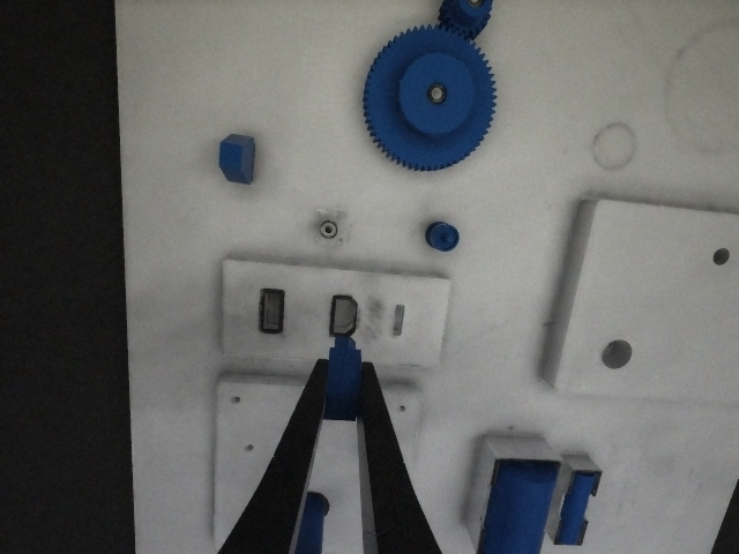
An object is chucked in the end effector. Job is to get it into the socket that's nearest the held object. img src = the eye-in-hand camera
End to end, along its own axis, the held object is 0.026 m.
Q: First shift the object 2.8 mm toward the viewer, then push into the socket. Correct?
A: No. Tilt the object's rear end 15° toward the viewer, pivoting on its leading end. Then make that move, and guide it straight in.
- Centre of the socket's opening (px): (344, 317)
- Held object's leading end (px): (344, 351)
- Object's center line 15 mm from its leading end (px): (342, 377)
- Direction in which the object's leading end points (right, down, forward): [-0.03, -0.47, 0.88]
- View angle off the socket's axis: 19°
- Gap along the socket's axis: 37.0 mm
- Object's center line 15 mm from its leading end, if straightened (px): (344, 368)
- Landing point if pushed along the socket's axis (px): (344, 322)
